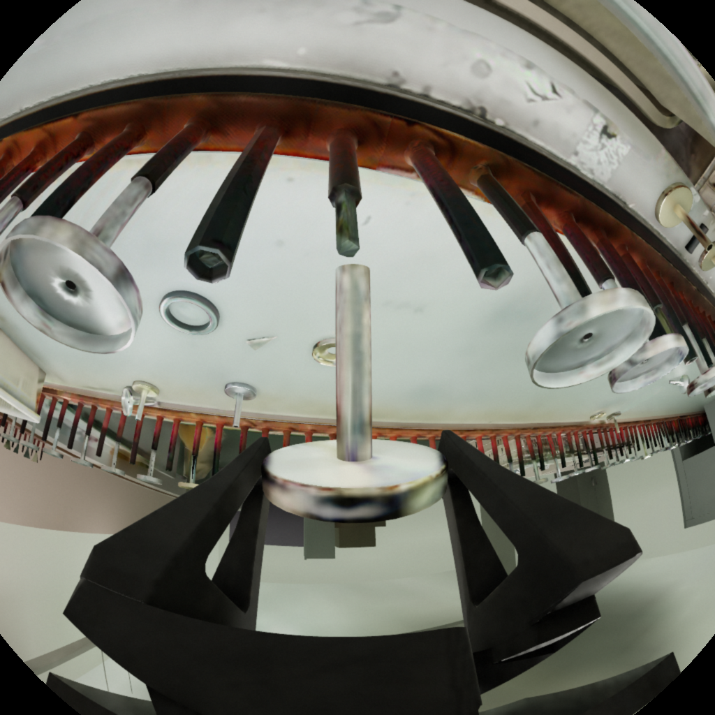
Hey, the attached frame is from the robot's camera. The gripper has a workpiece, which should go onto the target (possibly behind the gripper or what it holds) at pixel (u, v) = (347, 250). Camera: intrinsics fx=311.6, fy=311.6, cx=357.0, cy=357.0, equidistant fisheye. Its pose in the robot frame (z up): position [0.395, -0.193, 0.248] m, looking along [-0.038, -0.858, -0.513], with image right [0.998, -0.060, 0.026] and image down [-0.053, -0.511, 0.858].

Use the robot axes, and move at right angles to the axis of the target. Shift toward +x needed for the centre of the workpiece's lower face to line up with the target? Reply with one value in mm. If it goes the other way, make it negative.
-2
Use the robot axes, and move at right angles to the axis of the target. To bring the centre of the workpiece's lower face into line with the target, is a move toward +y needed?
yes
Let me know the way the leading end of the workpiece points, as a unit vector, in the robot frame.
[0.04, 0.46, -0.88]
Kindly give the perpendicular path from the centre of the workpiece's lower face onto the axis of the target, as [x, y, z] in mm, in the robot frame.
[-1.6, 0.9, 0.0]
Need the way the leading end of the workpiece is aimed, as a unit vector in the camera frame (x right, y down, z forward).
[-0.01, -1.00, 0.05]
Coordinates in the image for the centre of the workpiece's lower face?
[352, 269]
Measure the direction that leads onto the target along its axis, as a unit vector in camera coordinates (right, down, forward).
[-0.03, -0.86, 0.51]
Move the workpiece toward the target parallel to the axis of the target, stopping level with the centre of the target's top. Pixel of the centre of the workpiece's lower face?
[352, 251]
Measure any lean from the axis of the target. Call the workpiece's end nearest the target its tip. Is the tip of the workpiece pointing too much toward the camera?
Yes
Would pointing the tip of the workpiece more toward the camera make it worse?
Yes
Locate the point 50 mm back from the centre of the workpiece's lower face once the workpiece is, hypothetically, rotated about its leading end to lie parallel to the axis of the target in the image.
[356, 399]
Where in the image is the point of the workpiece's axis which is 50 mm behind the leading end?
[354, 410]
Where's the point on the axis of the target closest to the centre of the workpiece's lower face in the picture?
[348, 268]
